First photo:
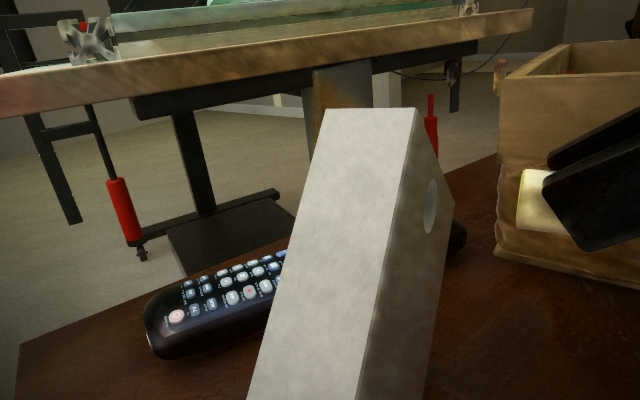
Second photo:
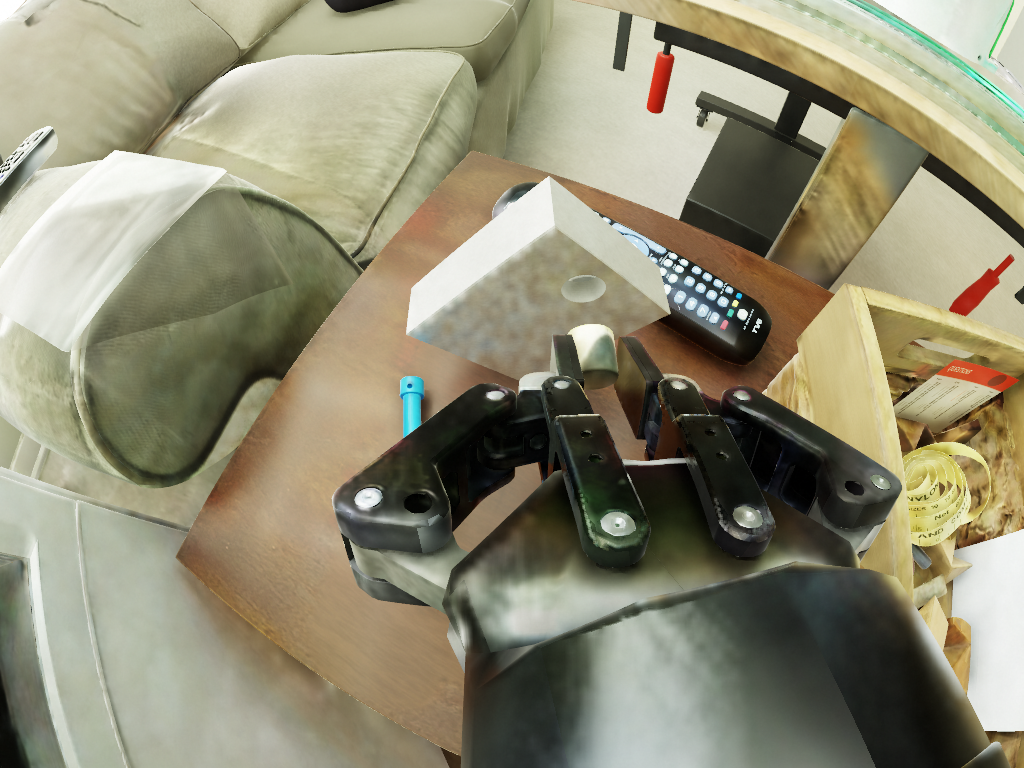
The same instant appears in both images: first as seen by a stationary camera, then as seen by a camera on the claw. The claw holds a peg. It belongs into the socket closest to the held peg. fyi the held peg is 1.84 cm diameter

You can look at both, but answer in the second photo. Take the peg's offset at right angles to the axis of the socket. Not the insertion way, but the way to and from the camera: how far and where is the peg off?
6.7 mm too close to the camera
